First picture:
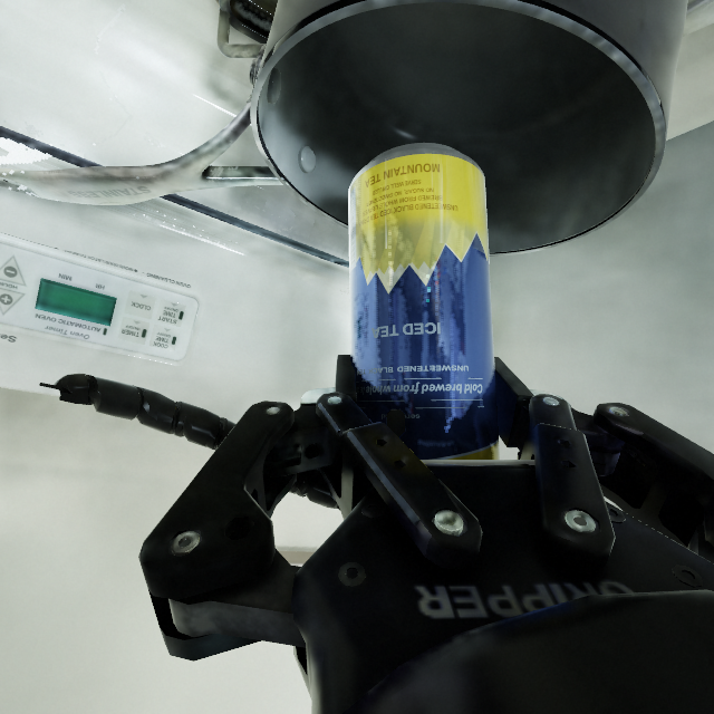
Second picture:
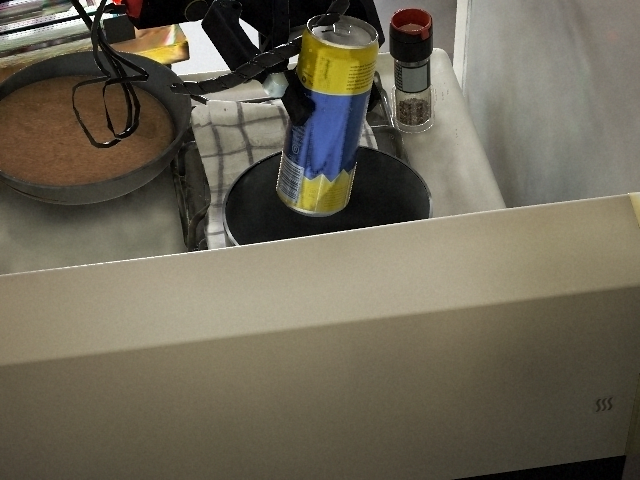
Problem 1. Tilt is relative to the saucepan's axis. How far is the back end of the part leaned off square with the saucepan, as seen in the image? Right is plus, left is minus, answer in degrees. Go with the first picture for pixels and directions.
13°

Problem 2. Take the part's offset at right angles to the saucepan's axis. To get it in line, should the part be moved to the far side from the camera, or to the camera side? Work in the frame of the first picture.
To the far side from the camera, 8.0 mm.

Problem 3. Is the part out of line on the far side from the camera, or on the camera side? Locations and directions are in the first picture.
On the camera side, 8.0 mm.

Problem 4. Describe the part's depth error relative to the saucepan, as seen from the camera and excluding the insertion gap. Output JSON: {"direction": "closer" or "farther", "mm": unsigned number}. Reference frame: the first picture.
{"direction": "closer", "mm": 8.0}

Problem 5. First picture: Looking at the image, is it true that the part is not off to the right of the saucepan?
Yes

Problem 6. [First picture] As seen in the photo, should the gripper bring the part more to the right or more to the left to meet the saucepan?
It should bring it more to the right.
